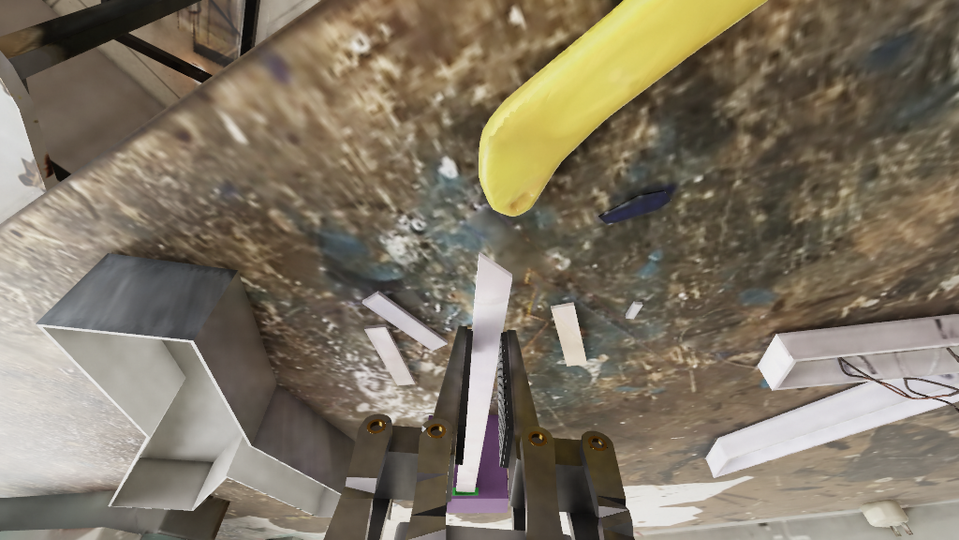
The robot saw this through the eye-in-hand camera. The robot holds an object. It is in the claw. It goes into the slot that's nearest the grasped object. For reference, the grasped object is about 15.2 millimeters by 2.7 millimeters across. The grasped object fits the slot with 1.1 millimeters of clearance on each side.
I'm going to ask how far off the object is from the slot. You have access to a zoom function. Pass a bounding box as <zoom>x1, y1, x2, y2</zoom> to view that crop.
<zoom>410, 430, 510, 530</zoom>
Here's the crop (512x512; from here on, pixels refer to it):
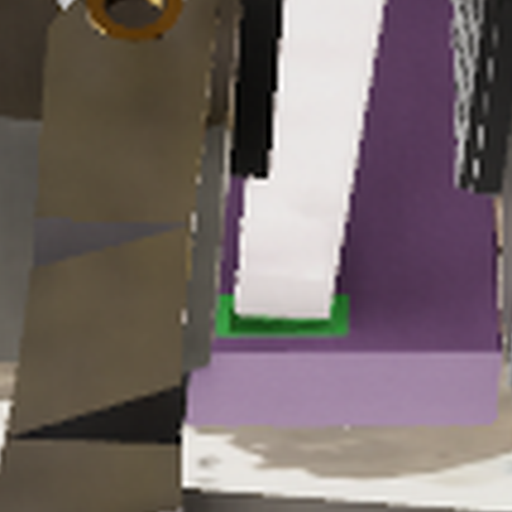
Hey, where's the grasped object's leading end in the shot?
x=281, y=307
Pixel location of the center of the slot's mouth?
x=282, y=314
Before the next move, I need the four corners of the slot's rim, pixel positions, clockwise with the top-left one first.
x=230, y=298, x=335, y=298, x=334, y=331, x=228, y=331
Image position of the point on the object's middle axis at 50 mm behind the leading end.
x=299, y=175
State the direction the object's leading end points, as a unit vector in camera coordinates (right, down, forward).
[-0.08, 0.76, 0.65]
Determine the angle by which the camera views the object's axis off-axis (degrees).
19.9°
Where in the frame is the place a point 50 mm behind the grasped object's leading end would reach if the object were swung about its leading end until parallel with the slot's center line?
x=266, y=197
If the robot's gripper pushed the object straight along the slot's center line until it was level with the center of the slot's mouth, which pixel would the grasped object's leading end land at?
x=282, y=311
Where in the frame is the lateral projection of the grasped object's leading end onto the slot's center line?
x=281, y=310
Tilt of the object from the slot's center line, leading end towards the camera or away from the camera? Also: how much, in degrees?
towards, 2.7°
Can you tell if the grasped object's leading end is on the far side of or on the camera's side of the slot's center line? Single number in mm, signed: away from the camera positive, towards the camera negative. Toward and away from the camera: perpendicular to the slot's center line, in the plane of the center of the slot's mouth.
0
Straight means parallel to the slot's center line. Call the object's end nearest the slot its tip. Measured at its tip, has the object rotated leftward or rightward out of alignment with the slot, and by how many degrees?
Leftward, 6.0°
